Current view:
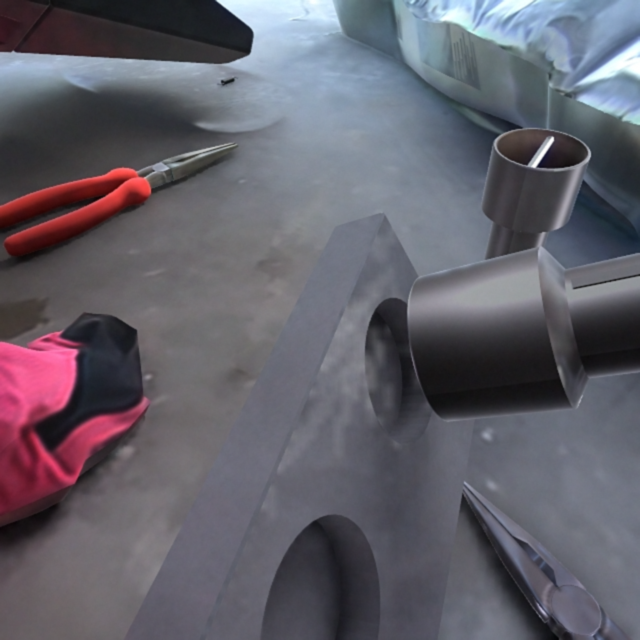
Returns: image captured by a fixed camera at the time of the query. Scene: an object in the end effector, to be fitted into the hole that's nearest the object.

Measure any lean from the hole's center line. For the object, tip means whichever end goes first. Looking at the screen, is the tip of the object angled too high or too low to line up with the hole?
Too low

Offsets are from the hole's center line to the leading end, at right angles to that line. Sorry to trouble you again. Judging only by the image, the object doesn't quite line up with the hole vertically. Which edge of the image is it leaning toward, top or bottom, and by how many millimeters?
Top, 5 mm

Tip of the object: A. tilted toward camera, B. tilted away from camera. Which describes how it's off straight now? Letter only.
A

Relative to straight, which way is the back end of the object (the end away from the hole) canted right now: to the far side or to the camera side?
Far side
